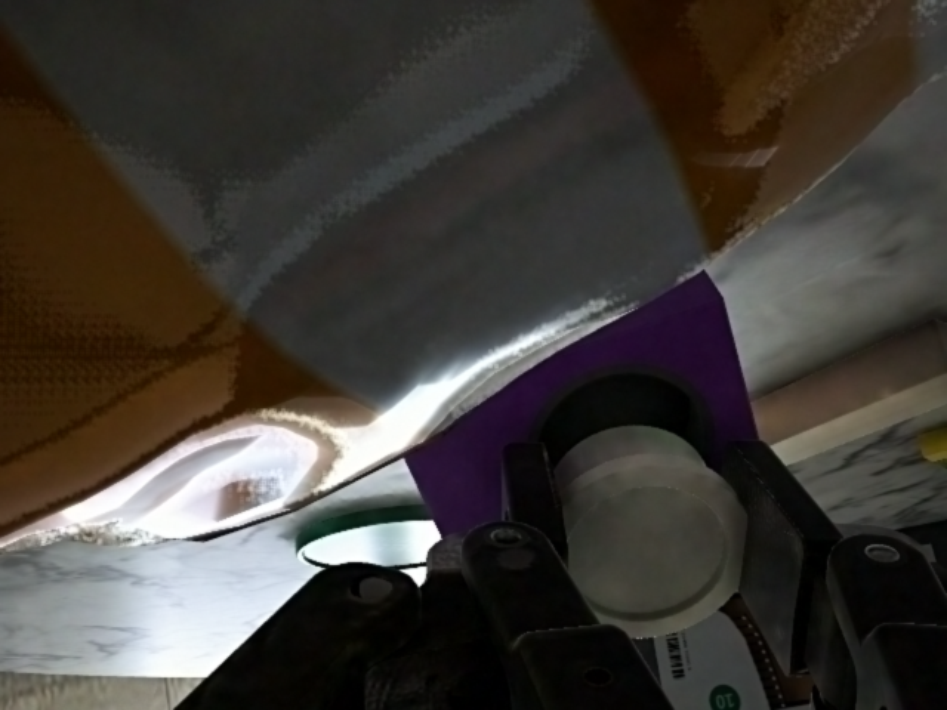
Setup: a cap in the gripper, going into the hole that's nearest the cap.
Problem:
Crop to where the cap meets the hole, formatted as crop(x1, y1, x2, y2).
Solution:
crop(420, 330, 780, 690)
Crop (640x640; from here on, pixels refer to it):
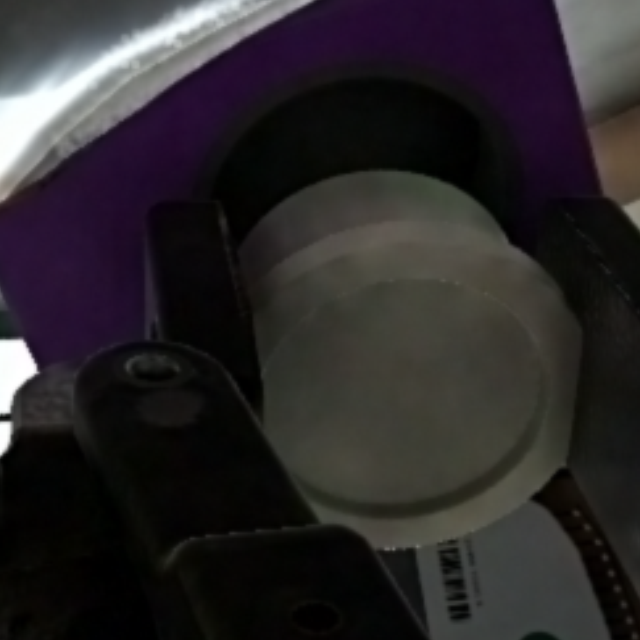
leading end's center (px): [369, 296]
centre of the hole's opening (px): [357, 207]
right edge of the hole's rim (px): [502, 162]
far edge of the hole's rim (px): [395, 320]
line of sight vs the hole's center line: 35°
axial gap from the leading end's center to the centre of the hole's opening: 8 mm
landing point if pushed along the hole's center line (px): [355, 252]
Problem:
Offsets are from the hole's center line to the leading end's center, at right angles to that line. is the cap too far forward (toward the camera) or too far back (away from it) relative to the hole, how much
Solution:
too far back, 5 mm
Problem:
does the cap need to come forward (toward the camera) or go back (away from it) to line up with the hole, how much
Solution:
forward, 5 mm
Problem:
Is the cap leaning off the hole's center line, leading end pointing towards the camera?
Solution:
no
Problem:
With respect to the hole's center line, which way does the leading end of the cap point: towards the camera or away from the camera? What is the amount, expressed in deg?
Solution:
2° away
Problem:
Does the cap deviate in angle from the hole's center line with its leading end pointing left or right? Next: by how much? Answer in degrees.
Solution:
1° right
